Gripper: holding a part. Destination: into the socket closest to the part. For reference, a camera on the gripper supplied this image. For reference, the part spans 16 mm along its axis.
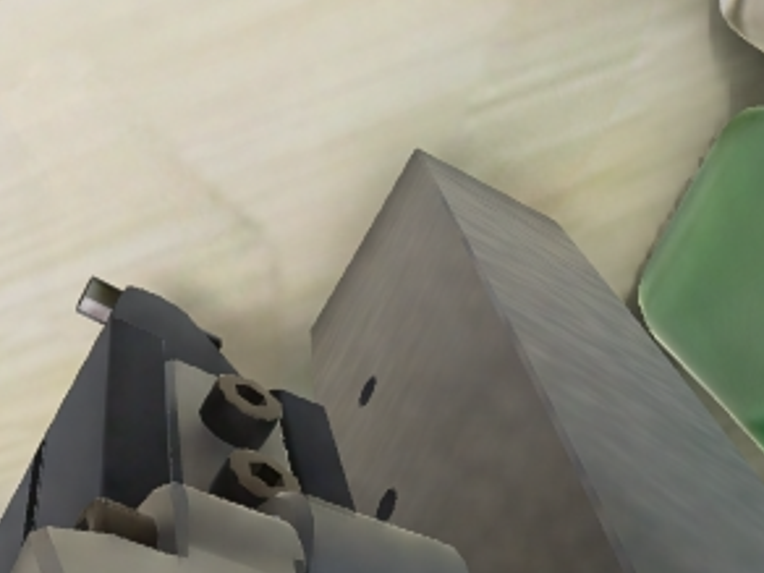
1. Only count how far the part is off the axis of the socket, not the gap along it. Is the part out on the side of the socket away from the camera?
No

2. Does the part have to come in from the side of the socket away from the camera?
No

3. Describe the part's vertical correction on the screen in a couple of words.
Move it down

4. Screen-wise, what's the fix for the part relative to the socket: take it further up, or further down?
Take it further down on the screen.

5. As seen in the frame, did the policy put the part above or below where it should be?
Above
